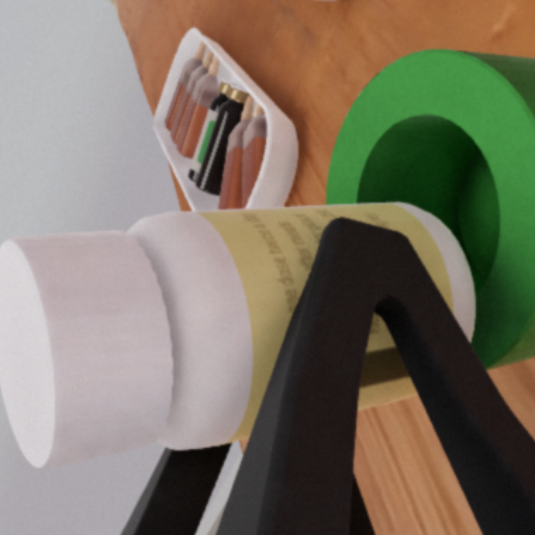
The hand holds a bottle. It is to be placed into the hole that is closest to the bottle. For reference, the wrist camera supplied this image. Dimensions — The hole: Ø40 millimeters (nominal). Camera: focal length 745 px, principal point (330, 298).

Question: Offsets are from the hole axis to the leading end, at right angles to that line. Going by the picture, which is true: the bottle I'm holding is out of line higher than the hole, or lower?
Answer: lower

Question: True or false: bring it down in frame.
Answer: False

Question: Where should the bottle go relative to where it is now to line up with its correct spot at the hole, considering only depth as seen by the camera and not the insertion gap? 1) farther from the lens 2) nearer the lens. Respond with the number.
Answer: 2

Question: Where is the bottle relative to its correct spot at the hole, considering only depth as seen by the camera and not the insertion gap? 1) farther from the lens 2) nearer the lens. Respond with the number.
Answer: 1

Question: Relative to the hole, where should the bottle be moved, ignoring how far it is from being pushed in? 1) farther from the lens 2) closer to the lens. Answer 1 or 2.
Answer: 2
